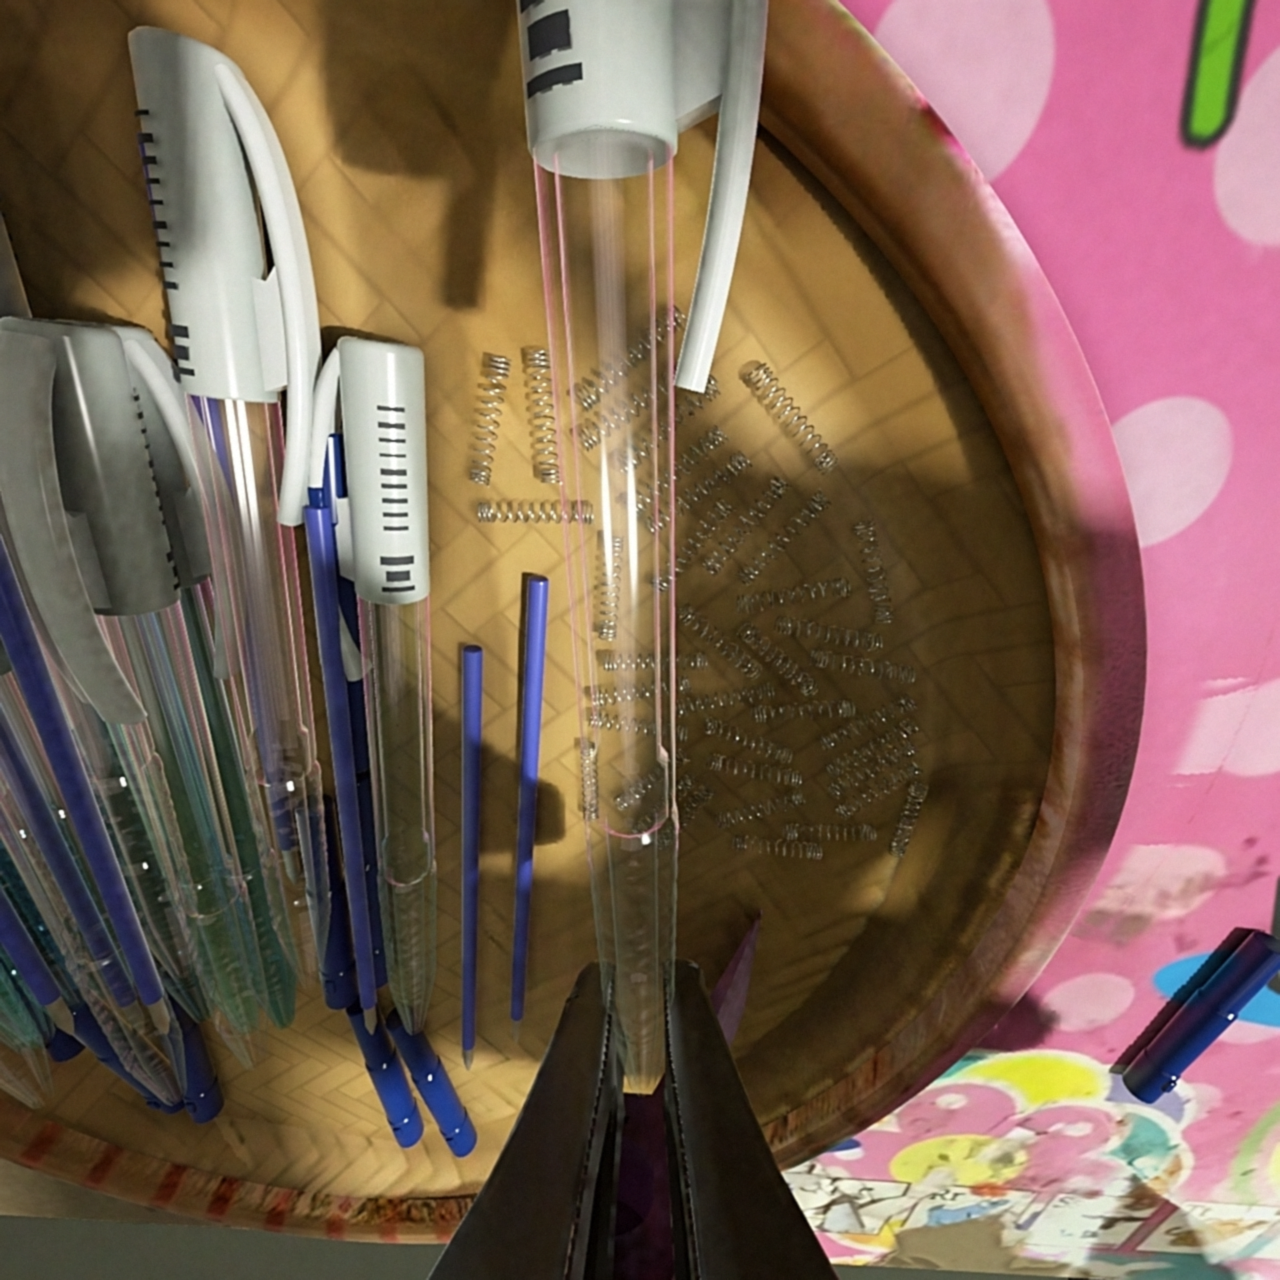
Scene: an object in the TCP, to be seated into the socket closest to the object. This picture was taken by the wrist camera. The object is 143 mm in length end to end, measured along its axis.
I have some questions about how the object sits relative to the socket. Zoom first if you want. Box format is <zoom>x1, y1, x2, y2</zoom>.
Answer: <zoom>460, 900, 840, 1280</zoom>
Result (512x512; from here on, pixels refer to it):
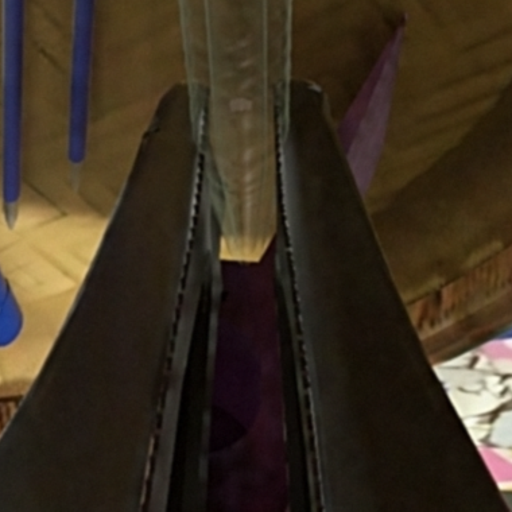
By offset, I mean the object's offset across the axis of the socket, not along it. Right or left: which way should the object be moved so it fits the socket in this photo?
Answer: left
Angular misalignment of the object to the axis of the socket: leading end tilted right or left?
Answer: right
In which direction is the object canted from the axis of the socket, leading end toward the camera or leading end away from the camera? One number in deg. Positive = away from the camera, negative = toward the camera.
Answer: -1.1
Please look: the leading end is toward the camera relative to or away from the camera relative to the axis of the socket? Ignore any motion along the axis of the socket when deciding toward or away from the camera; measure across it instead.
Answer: away
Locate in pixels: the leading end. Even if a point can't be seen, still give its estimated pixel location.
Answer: (245, 244)
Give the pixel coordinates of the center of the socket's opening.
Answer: (211, 380)
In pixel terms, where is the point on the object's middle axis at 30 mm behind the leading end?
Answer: (239, 55)
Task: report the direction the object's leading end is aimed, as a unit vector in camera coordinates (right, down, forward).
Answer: [0.02, 0.91, 0.41]
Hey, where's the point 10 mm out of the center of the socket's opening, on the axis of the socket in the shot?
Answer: (213, 330)
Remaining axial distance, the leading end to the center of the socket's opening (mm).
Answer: 7.0 mm
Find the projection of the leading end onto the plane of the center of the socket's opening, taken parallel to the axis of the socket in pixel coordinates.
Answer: (243, 279)
